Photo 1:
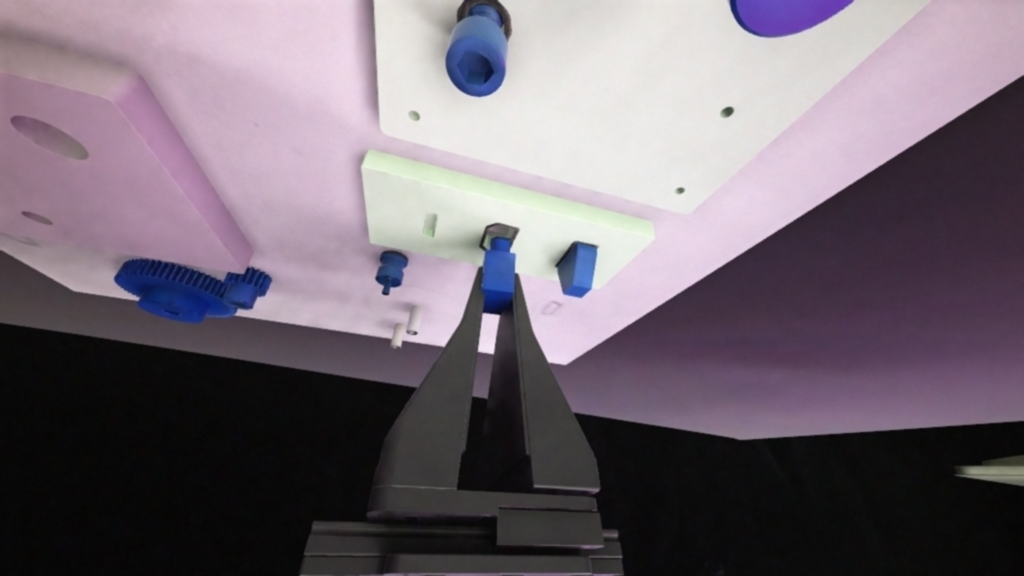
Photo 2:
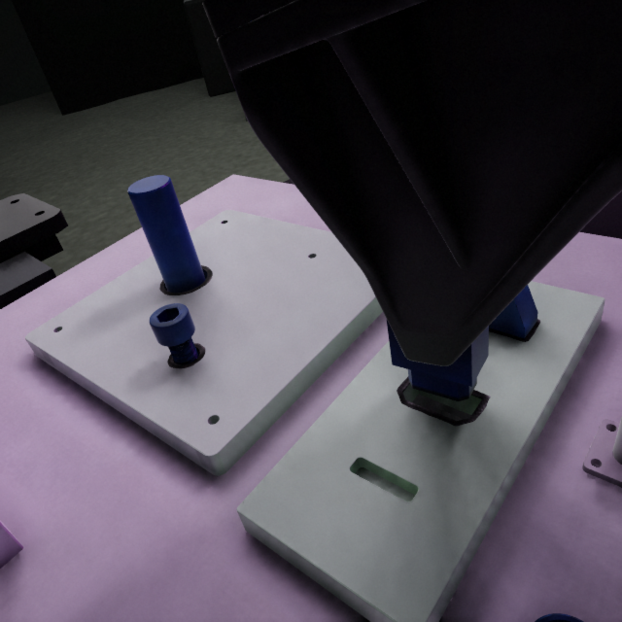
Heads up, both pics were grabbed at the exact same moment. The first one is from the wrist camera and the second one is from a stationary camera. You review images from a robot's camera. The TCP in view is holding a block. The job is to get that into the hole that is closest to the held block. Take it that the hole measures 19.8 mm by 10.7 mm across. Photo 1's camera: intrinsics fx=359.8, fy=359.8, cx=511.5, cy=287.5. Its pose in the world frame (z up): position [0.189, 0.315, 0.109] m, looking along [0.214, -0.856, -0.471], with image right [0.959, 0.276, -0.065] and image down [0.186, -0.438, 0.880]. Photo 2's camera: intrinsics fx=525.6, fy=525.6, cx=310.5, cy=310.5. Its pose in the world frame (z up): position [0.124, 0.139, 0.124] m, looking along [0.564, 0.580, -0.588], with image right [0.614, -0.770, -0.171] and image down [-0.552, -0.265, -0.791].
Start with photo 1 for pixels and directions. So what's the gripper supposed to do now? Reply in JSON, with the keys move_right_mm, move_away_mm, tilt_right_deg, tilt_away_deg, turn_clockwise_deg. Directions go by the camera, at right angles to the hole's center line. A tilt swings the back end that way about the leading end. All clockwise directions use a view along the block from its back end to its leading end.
{"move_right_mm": -0.6, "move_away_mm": -0.3, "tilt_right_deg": -1, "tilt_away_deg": 1, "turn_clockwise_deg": 6}
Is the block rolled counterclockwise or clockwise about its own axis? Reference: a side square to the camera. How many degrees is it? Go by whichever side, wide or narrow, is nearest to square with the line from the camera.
clockwise, 6.1°
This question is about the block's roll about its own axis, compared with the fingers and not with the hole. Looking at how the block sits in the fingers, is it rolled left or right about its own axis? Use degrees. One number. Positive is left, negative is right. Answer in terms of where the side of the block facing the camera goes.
5.6
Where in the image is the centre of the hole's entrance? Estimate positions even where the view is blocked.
[497, 239]
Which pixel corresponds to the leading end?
[498, 248]
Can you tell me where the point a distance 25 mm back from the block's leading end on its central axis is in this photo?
[494, 299]
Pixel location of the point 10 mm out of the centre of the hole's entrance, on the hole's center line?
[495, 259]
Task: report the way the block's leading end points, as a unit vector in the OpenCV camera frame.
[0.04, -0.87, 0.49]
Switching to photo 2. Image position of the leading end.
[440, 384]
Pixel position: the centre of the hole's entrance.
[439, 397]
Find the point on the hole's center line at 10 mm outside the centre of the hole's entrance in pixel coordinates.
[438, 370]
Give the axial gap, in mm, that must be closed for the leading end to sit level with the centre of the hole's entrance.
4.3 mm
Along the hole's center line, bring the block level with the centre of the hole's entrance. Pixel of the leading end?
[441, 396]
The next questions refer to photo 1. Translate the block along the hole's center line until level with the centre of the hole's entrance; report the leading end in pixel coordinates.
[499, 240]
